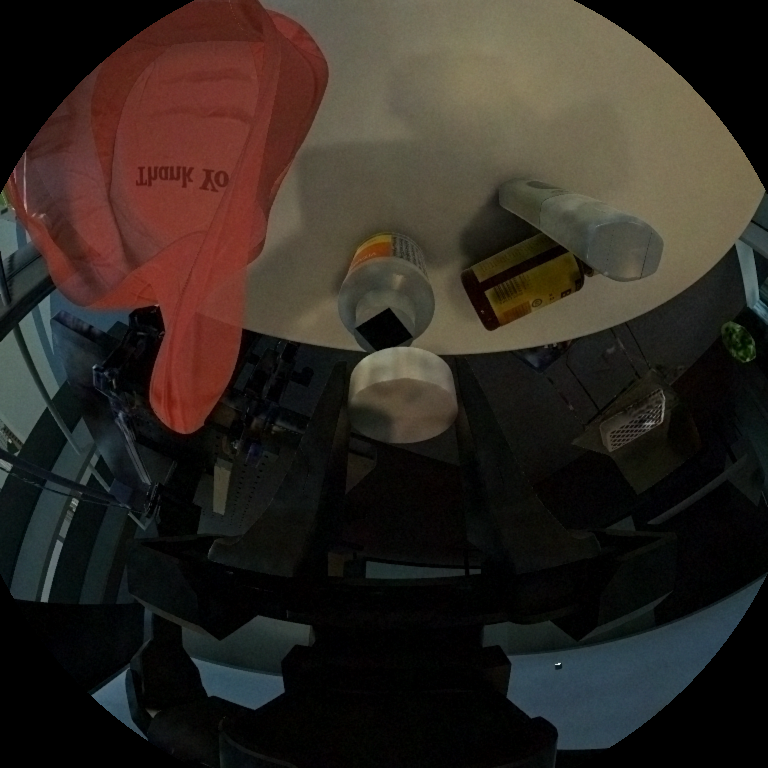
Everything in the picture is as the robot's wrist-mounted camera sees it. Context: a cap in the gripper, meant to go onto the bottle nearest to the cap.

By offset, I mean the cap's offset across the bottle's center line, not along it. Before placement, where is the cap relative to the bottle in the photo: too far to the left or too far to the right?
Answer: It's too far to the right.
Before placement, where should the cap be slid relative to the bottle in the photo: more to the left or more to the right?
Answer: It should be slid more to the left.
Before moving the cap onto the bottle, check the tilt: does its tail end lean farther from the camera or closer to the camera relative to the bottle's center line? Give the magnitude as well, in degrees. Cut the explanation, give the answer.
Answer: 5° farther
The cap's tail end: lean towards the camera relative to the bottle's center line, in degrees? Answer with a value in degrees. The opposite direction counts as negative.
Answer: -5
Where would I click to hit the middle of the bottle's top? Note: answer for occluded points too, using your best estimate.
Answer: (384, 332)
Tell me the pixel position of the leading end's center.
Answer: (401, 385)
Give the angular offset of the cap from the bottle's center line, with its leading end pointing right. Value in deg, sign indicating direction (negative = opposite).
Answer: -1
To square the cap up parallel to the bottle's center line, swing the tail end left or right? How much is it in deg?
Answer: 1° left
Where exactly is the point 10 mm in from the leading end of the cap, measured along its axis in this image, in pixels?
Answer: (402, 406)
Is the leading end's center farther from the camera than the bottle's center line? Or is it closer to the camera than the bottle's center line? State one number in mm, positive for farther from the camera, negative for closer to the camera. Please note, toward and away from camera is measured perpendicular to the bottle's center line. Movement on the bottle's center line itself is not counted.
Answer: -4.7
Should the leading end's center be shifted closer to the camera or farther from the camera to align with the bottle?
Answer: farther
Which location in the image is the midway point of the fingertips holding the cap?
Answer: (395, 364)
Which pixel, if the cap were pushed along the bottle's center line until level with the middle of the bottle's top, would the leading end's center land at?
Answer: (401, 325)
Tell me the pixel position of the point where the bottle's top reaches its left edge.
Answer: (353, 332)
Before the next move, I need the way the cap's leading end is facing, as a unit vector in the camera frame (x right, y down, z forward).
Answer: [0.02, -0.75, 0.66]
